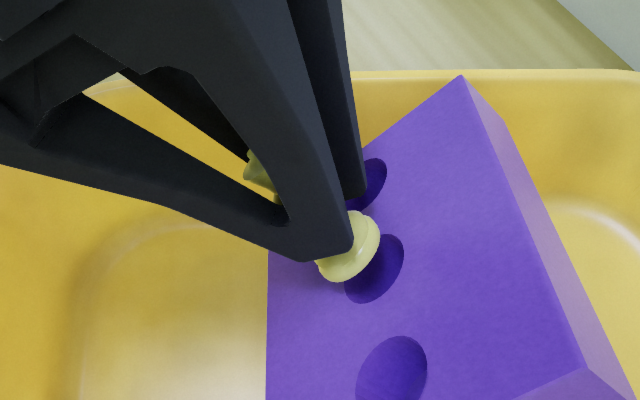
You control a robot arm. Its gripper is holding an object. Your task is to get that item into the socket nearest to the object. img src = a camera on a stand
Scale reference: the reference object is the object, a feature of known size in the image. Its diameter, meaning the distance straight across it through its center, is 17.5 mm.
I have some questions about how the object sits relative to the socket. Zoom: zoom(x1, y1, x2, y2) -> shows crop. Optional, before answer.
zoom(150, 120, 420, 390)
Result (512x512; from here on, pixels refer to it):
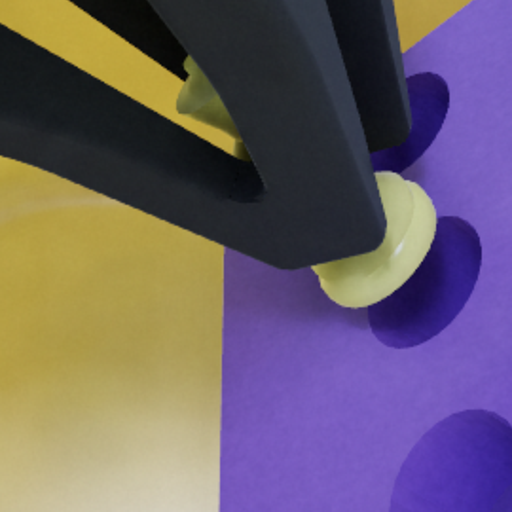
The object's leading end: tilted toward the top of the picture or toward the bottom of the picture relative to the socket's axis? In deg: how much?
Down, 5 degrees
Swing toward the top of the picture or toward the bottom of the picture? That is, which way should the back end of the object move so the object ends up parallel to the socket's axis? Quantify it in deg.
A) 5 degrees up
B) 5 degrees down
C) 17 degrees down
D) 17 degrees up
B
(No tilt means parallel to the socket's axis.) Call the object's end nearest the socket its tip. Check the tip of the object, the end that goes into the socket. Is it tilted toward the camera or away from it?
Toward the camera
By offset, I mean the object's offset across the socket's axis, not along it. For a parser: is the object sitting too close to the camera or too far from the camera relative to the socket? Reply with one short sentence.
It is too far from the camera.
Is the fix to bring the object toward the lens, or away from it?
Toward the lens, 3 mm.
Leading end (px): (383, 249)
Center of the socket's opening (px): (422, 280)
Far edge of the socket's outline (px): (387, 254)
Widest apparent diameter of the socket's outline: 148 px
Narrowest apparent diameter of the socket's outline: 91 px
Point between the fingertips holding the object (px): (352, 200)
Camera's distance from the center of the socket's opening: 14.8 cm
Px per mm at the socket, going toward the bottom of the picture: 8.0
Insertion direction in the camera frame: [0.69, 0.52, 0.51]
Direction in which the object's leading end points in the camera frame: [0.65, 0.61, 0.45]
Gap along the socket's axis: 6 mm
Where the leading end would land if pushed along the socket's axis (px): (413, 272)
